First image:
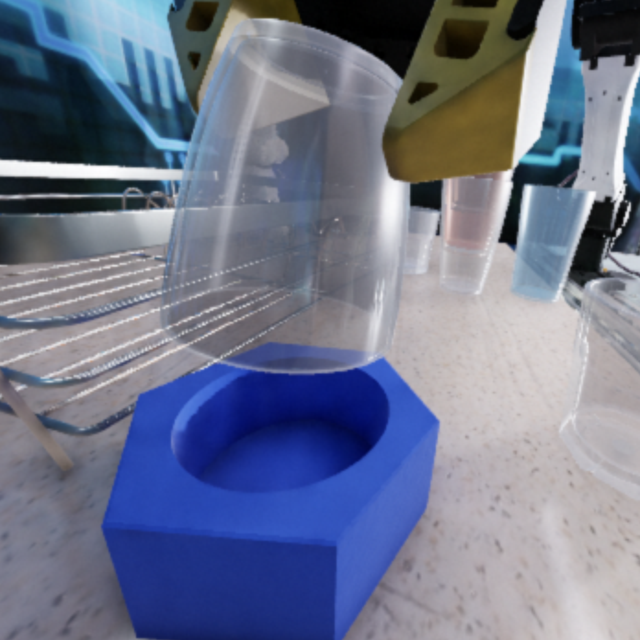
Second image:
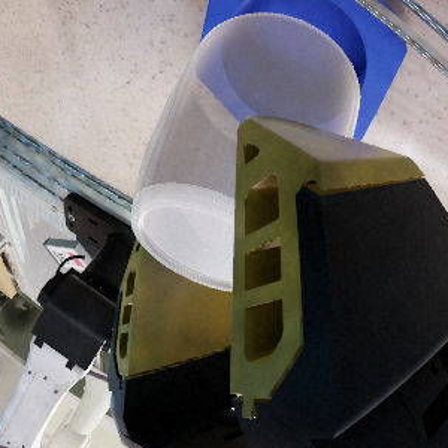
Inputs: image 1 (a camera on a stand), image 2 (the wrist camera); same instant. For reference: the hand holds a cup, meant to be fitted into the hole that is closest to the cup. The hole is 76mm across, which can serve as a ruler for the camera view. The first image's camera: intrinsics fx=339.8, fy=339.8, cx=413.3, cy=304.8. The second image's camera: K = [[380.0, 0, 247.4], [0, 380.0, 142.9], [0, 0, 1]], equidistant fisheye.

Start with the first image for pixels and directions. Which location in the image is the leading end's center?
[290, 321]
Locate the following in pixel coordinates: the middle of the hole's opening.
[291, 406]
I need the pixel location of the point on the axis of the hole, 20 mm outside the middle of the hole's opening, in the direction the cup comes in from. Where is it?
[289, 361]
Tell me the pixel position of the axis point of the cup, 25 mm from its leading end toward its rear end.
[300, 252]
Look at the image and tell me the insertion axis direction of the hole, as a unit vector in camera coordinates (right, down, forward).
[-0.10, 0.93, 0.35]
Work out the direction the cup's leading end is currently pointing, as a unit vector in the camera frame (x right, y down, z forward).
[-0.23, 0.94, 0.26]
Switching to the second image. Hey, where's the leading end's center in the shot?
[272, 92]
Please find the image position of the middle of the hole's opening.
[291, 61]
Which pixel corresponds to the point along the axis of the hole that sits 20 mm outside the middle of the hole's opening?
[280, 77]
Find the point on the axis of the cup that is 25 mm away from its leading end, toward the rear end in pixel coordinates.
[256, 129]
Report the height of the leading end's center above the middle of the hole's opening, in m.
0.0356
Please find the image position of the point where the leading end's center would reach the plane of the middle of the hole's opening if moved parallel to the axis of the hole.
[292, 63]
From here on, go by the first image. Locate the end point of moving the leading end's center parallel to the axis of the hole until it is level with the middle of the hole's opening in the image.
[292, 405]
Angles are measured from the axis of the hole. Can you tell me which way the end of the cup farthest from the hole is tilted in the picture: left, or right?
Right
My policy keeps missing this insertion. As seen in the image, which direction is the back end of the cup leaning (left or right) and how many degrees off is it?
Right, 9 degrees
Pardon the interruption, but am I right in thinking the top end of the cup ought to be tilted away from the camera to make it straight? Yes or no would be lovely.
No
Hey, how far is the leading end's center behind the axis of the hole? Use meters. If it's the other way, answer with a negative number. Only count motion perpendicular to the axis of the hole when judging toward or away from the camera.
0.0009
